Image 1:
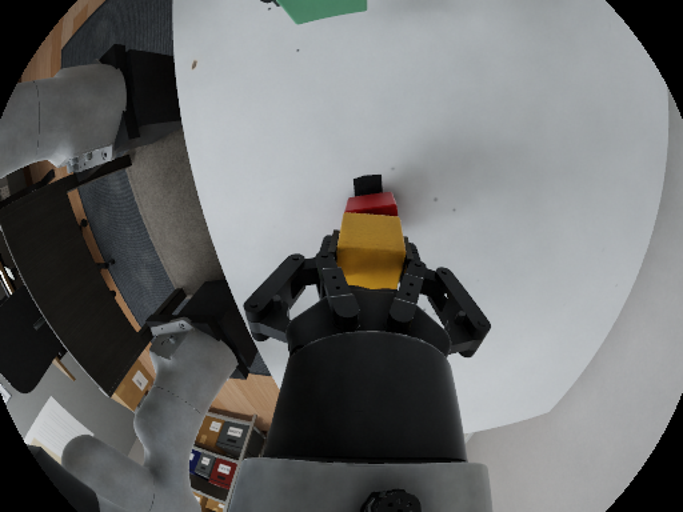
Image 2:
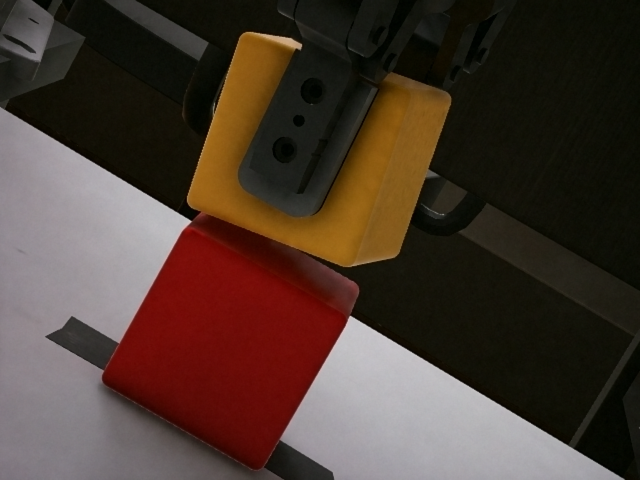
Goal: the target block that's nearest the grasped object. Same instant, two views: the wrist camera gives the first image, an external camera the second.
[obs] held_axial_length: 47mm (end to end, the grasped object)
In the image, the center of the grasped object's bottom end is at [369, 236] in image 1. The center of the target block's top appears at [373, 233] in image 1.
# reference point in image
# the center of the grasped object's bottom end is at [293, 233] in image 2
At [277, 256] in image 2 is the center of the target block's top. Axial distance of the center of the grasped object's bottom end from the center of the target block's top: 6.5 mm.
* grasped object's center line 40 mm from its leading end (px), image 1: [368, 268]
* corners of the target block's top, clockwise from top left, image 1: [343, 212], [396, 204], [401, 253], [353, 259]
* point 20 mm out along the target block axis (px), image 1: [374, 243]
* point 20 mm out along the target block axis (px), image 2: [315, 190]
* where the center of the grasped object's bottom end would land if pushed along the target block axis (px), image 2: [281, 254]
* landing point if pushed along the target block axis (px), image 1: [369, 233]

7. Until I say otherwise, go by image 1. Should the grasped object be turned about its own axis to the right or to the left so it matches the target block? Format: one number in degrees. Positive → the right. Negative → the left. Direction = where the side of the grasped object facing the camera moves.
-14

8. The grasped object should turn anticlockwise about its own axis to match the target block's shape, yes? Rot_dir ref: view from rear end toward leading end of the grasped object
yes

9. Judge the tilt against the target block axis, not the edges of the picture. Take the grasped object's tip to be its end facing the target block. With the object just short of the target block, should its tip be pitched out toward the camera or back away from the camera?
Back away from the camera

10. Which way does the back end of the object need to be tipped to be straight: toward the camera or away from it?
The back end needs to be tipped toward the camera.

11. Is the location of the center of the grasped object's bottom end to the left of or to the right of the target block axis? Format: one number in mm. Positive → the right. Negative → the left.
-4.0
